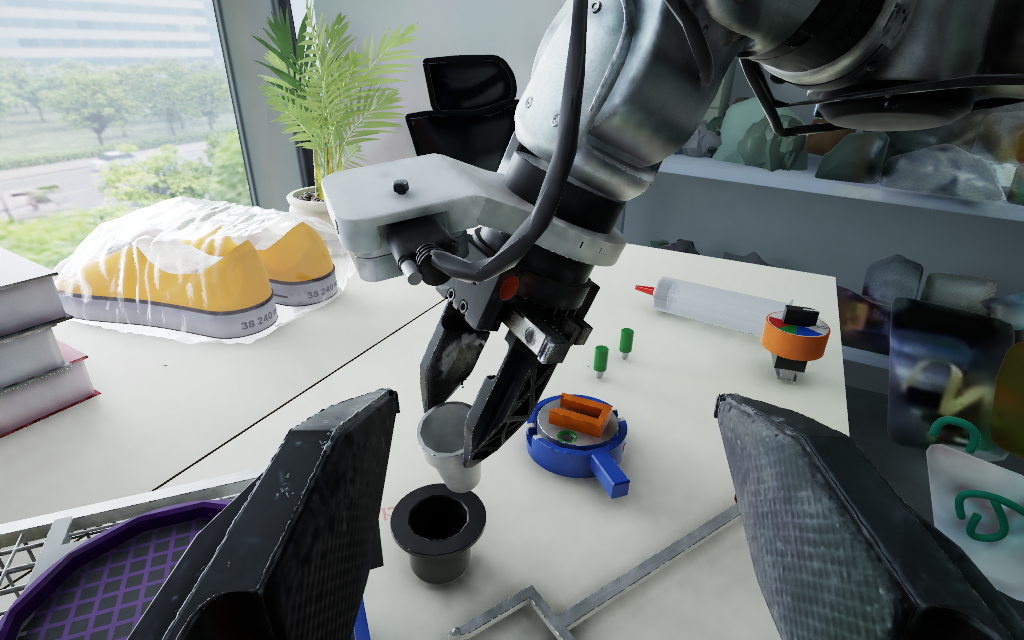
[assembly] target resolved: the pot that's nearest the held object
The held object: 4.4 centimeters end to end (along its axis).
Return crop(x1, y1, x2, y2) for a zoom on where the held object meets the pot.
crop(370, 360, 580, 570)
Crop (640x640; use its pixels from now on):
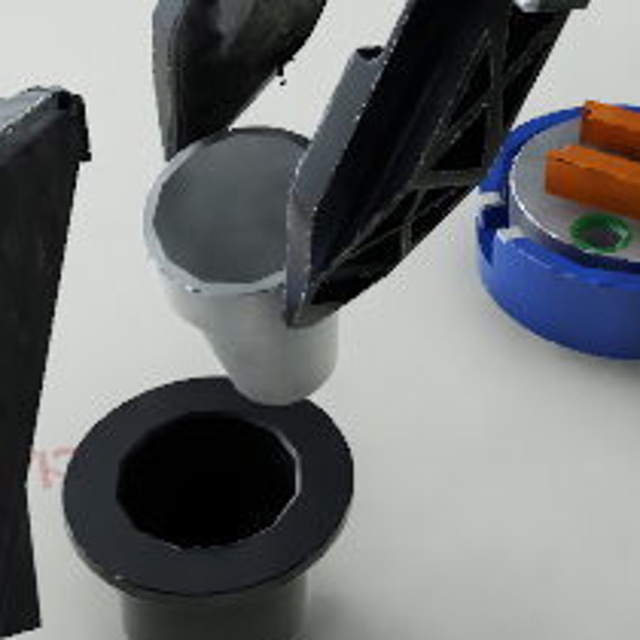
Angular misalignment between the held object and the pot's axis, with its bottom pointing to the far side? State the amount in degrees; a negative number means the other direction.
+16.4
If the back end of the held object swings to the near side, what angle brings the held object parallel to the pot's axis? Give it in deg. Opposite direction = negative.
-16.4
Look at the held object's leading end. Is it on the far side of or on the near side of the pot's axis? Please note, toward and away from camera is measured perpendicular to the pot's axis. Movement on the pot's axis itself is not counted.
Far side
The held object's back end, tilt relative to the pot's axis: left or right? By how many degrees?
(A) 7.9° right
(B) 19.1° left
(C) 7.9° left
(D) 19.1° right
C
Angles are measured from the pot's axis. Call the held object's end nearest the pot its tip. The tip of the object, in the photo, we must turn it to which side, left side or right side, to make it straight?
left
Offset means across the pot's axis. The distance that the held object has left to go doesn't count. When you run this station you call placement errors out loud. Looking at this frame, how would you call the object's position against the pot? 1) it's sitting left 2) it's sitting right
2
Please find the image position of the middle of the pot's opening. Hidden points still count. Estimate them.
x=209, y=476
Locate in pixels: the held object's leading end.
x=282, y=354
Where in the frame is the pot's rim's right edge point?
x=298, y=469
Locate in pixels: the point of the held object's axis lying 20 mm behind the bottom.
x=265, y=290
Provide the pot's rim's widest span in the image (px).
180
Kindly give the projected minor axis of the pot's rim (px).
132
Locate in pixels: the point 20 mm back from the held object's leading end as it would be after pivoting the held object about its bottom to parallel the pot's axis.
x=280, y=264
